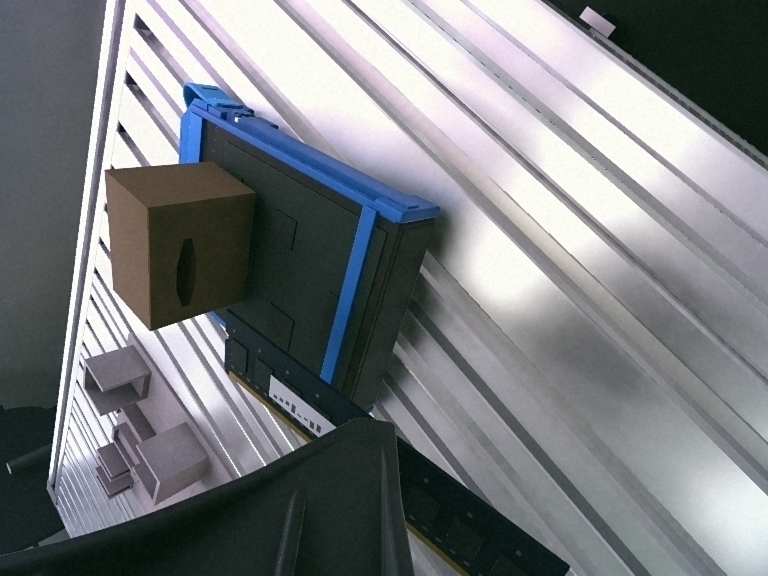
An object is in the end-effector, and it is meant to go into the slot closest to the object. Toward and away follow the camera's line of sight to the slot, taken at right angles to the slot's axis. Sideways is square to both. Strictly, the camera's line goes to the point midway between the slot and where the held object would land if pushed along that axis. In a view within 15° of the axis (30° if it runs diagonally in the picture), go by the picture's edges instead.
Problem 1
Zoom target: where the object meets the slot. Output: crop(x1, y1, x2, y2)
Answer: crop(10, 136, 450, 576)
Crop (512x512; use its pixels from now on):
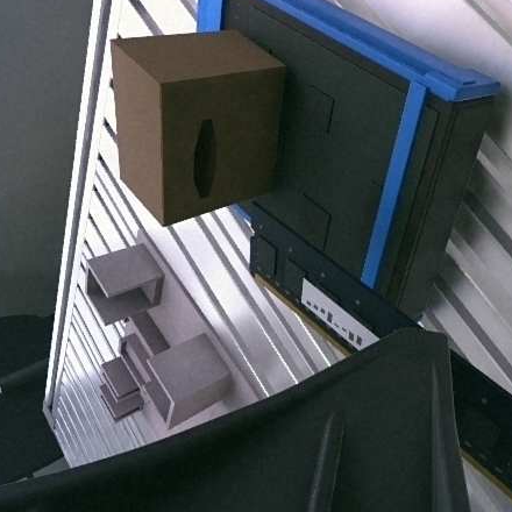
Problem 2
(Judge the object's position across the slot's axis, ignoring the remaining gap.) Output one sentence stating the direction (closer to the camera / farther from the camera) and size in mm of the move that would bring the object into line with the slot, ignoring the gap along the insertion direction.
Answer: Move it 1.0 mm farther from the camera.
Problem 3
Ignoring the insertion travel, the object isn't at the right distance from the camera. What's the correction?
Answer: Move it farther from the camera.
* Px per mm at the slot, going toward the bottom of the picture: 2.8
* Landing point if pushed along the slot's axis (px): [187, 173]
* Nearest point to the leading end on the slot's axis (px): [271, 223]
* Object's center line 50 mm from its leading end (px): [357, 323]
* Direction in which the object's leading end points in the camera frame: [-0.77, -0.44, 0.45]
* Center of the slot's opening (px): [205, 160]
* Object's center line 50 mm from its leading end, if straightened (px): [349, 336]
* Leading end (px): [251, 238]
